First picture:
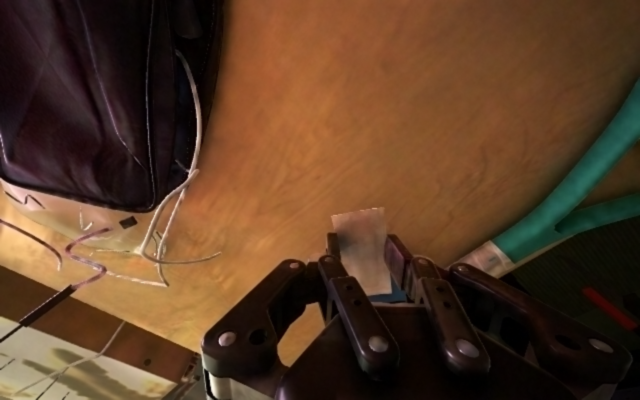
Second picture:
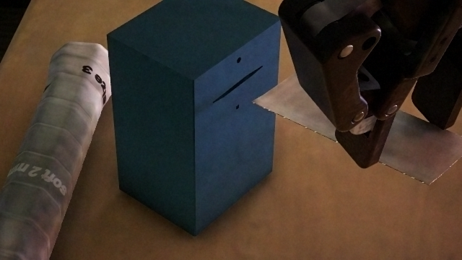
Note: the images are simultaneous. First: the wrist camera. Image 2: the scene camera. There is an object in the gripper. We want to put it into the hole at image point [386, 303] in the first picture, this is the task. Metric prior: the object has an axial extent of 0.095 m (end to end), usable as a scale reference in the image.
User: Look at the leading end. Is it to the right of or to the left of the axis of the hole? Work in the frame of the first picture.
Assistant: left
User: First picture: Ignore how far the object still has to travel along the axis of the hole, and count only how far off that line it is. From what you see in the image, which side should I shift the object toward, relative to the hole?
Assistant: The right
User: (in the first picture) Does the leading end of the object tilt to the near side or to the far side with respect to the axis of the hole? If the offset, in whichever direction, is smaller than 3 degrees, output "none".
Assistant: far side
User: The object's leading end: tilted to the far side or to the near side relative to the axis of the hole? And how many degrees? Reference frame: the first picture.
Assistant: far side, 6 degrees
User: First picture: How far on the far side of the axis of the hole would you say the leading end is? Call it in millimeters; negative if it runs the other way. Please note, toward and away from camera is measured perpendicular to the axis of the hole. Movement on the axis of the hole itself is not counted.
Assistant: 0.3
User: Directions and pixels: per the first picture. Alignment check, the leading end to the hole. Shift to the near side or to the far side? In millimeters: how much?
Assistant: near side, 0.3 mm
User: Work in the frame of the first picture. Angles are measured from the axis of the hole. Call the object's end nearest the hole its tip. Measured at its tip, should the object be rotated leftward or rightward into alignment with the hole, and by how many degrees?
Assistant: Rightward, 3°
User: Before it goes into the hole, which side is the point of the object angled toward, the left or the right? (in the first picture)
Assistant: It's angled toward the left.
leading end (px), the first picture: (371, 295)
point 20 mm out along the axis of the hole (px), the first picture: (383, 288)
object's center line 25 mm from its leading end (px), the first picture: (368, 277)
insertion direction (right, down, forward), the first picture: [0.28, 0.86, 0.43]
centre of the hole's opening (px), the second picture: (238, 84)
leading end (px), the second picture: (276, 85)
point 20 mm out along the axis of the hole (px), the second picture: (272, 101)
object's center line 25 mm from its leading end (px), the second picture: (318, 103)
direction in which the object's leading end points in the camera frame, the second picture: [-0.73, -0.37, 0.58]
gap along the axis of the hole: 14.2 mm
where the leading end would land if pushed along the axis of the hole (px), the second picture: (253, 73)
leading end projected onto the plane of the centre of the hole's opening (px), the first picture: (374, 305)
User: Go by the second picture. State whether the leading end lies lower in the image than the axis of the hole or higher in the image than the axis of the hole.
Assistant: higher
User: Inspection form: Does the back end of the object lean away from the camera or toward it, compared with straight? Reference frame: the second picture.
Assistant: The back end leans 7° toward the camera.
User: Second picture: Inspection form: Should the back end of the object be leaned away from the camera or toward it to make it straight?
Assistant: The back end should be leaned 7° away from the camera.
